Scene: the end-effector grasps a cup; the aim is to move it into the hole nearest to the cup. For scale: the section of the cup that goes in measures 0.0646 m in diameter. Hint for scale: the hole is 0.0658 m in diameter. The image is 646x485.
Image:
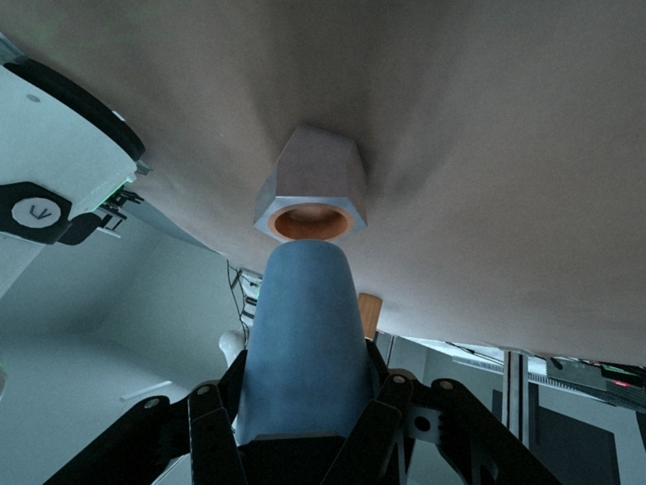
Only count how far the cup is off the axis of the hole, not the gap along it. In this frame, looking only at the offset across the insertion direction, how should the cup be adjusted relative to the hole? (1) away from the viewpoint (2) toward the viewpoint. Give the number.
1
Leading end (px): (308, 250)
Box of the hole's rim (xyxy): [274, 207, 347, 241]
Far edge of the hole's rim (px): (311, 241)
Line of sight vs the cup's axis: 69.0°
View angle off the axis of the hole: 62.7°
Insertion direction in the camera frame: [-0.04, -0.92, 0.39]
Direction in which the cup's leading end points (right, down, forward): [-0.03, -0.92, 0.39]
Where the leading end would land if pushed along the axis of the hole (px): (307, 217)
